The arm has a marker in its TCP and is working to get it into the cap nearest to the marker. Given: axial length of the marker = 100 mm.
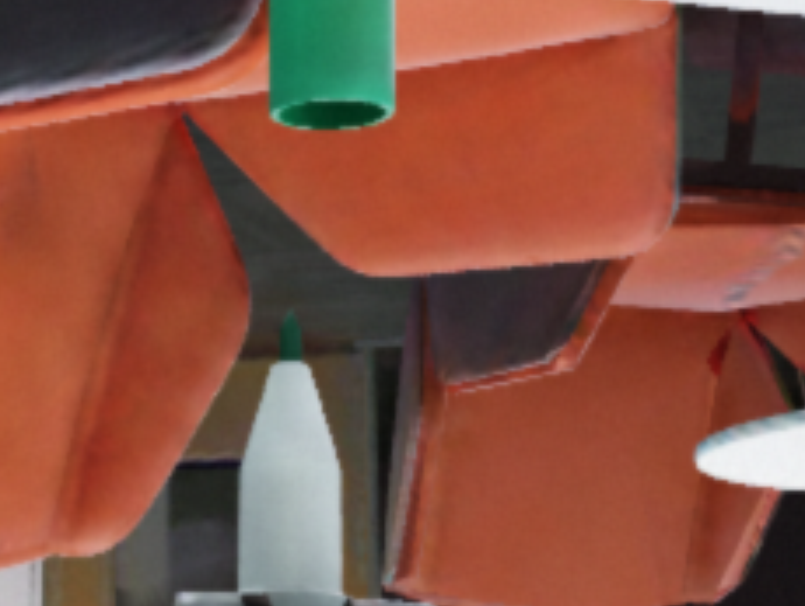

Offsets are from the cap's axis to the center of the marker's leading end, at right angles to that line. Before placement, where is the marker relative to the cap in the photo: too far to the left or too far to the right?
It's too far to the left.

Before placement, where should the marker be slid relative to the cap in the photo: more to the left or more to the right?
It should be slid more to the right.

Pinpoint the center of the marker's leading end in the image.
(290, 308)

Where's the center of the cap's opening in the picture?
(331, 114)

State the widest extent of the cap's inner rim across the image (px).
110

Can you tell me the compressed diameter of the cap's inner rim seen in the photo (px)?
28

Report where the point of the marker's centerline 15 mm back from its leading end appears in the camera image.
(289, 481)

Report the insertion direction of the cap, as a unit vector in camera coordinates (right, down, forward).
[0.02, -0.99, 0.12]

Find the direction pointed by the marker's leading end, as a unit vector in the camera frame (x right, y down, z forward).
[0.04, -0.98, 0.21]

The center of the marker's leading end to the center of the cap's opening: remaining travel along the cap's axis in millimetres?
16.8 mm

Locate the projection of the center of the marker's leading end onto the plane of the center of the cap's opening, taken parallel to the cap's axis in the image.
(290, 115)
